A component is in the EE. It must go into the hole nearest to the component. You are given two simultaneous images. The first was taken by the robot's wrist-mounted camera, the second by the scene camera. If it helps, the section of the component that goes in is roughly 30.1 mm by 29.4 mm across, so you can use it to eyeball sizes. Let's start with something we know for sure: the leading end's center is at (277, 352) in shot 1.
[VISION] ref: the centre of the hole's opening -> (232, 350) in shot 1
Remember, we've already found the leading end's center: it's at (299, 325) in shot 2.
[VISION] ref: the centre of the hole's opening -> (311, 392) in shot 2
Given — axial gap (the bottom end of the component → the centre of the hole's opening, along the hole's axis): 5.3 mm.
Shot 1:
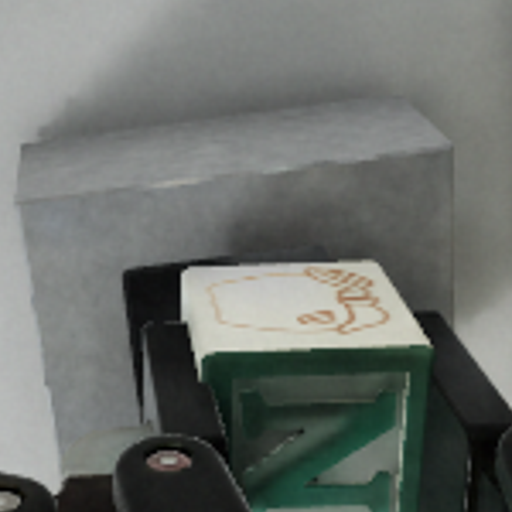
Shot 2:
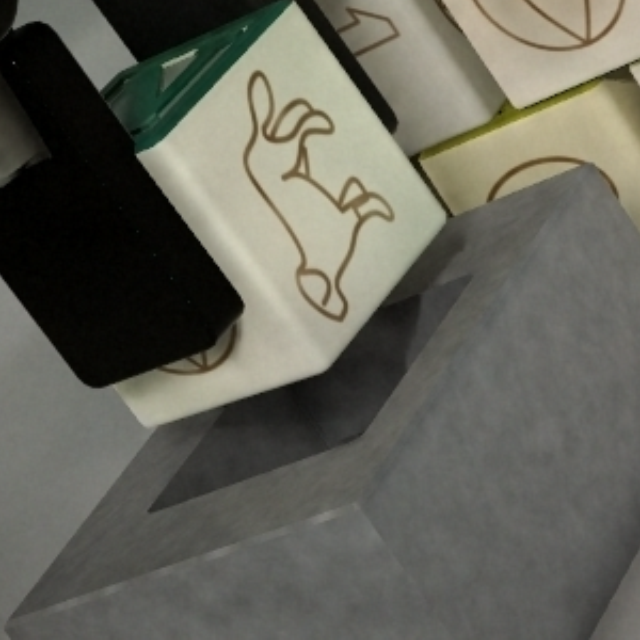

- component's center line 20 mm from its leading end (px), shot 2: (195, 181)
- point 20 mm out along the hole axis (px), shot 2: (207, 247)
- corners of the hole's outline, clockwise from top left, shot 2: (266, 352), (477, 270), (361, 438), (143, 516)
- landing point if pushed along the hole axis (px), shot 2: (326, 363)
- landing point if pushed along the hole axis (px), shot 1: (271, 337)
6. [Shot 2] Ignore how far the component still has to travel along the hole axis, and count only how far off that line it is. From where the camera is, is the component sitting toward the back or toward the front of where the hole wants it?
back
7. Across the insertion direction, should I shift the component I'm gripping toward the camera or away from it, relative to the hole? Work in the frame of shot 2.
I should shift it toward the camera.
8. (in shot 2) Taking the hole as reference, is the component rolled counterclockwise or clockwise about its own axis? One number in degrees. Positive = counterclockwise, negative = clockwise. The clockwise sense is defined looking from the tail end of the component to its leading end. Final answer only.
-5
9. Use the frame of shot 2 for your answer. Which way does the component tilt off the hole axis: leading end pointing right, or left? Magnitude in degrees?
0 degrees
